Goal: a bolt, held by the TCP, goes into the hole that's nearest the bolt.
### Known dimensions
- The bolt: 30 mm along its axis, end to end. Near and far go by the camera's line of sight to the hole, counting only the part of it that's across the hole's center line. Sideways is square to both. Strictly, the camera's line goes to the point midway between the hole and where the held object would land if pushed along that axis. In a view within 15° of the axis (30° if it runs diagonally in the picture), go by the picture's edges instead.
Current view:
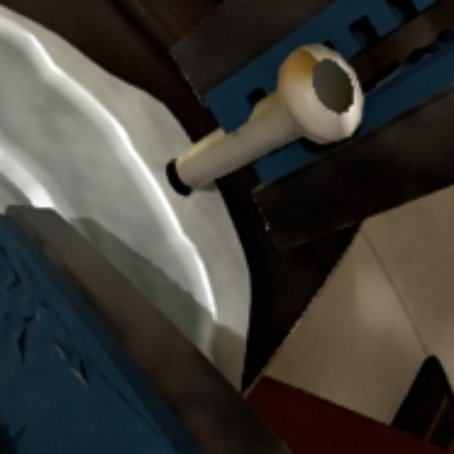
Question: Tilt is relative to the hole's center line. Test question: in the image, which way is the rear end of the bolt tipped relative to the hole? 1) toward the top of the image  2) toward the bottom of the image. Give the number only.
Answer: 2

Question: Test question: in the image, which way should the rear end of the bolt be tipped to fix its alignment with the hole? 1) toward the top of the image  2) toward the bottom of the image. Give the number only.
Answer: 1

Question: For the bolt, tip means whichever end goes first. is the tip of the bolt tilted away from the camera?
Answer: yes

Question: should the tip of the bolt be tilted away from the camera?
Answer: no

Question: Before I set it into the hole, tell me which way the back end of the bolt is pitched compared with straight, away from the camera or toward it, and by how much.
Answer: Toward the camera by 18°
